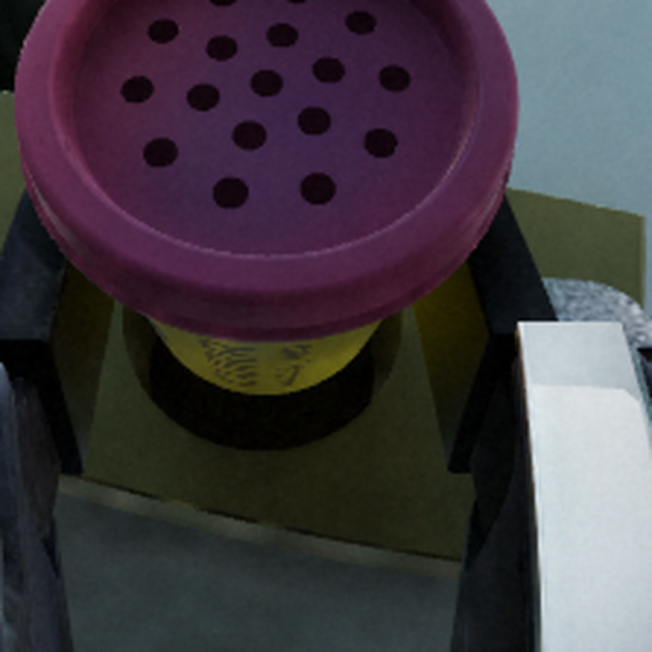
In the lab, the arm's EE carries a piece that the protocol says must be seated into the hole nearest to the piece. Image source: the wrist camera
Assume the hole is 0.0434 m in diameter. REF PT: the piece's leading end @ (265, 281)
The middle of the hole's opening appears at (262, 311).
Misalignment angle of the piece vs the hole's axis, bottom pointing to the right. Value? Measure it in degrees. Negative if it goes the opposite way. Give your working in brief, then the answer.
Bottom at (265, 281)
50 mm back along its center line: (266, 88)
If it were straight, that would be at (268, 93)
The difference has a component of 1.9 px to the left
At about 9.94 px/mm, that's 1.9 / 9.94 = 0.2 mm
Its top leans asin(0.2 / 50) = 0° that way
Final answer: 0
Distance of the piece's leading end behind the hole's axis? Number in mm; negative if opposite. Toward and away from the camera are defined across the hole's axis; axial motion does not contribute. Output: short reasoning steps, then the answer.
Bottom at (265, 281), hole at (262, 311)
Gap along the axis ≈ 0.5 mm
Pushed straight in, it lands at (265, 282)
Its miss has a component of 29.2 px away from the viewer
Scale that way ≈ 6.0 px/mm
Offset = 29.2 / 6.0 = 4.9 mm
Final answer: +4.9
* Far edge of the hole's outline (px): (264, 188)
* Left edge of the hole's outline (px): (122, 308)
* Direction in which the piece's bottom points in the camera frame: [0.04, 0.49, 0.87]
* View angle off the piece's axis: 23°
